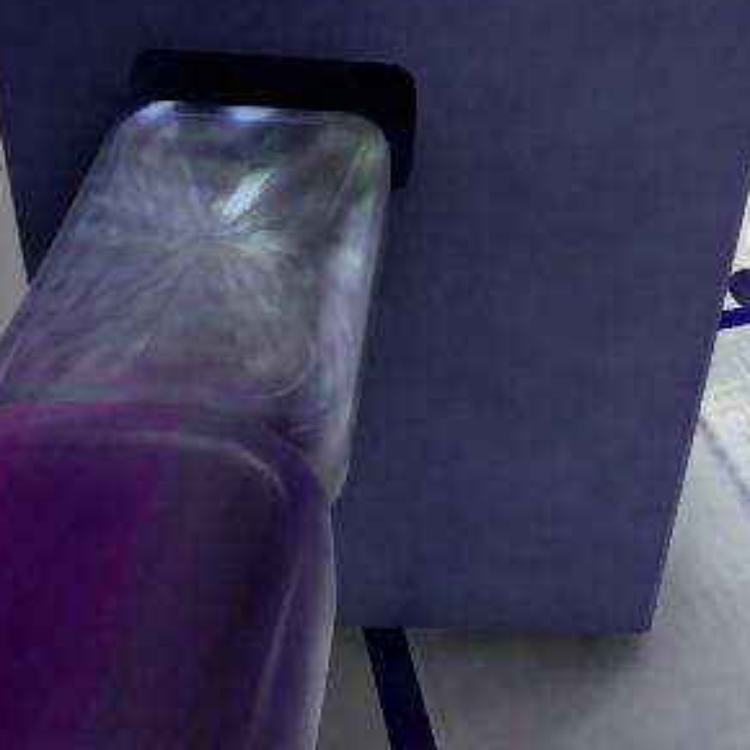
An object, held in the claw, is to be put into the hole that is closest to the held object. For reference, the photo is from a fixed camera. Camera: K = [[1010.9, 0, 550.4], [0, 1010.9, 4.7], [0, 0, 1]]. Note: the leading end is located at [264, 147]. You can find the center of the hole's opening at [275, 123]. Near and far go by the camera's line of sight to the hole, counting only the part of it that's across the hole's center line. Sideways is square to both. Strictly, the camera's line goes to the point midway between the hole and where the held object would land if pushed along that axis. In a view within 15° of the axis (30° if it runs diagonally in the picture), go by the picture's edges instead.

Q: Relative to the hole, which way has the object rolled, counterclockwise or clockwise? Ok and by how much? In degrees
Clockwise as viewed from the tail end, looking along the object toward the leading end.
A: 0°

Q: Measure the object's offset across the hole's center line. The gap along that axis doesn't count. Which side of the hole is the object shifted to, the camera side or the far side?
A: The far side, 1.8 mm.

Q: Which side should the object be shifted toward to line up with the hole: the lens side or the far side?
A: the lens side

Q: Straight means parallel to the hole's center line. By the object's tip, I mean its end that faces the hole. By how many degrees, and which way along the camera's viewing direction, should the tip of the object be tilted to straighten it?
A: 7° away from the camera

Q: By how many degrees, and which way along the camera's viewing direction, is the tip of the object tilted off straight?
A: 7° toward the camera

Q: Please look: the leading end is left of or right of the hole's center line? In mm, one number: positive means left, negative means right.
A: 0.2

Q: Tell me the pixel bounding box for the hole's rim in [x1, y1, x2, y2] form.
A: [125, 46, 417, 193]

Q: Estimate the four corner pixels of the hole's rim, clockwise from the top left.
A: [125, 46], [417, 65], [412, 193], [139, 179]

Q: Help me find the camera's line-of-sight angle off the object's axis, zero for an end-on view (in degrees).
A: 44°

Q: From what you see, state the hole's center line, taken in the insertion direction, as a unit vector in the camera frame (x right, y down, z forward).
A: [-0.04, -0.45, 0.89]

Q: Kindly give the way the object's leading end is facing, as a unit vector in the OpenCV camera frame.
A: [-0.02, -0.56, 0.83]

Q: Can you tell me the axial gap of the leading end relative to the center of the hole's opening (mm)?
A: 1.5 mm

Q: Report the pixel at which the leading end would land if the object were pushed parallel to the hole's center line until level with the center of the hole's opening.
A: [267, 138]
